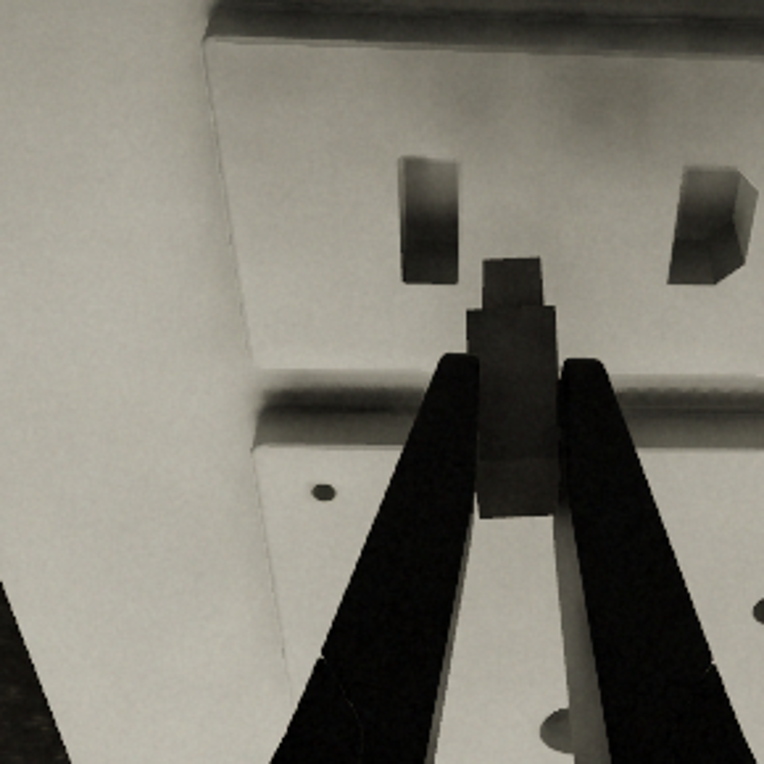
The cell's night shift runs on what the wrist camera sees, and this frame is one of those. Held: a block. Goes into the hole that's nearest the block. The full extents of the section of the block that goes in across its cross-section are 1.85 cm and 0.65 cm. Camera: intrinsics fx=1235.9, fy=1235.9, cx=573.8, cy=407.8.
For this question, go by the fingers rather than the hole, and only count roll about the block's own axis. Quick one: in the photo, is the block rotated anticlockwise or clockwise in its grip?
It's rotated anticlockwise in its grip.
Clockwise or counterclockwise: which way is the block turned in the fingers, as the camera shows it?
counterclockwise
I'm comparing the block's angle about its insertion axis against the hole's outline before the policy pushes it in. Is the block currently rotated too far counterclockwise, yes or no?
Yes.
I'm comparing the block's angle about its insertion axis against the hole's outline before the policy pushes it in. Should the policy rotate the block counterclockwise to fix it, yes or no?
No.
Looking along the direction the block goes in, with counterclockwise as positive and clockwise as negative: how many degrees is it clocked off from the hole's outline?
5.8°
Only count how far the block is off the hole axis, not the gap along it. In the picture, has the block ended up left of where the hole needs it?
No
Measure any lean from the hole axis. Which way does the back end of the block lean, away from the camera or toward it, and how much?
Away from the camera, 5.5 degrees.
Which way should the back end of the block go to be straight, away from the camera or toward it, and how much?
Toward the camera, 5.5 degrees.
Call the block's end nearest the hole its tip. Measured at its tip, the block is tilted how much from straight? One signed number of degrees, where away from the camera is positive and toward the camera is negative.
-5.5°
